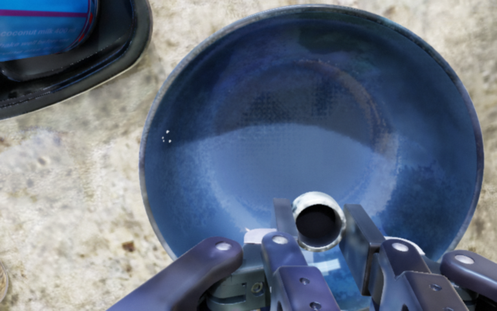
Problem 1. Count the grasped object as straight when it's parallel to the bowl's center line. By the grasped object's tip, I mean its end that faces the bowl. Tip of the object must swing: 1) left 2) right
2

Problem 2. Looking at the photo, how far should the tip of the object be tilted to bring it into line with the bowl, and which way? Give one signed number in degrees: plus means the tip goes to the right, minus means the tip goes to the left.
5°

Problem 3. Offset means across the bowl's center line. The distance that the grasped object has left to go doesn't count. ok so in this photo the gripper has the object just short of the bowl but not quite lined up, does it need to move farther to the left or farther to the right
farther to the left

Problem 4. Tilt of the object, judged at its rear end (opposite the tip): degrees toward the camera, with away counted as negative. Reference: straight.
7°

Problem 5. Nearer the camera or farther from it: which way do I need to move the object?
Nearer the camera.

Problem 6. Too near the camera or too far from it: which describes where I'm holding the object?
Too far from it.
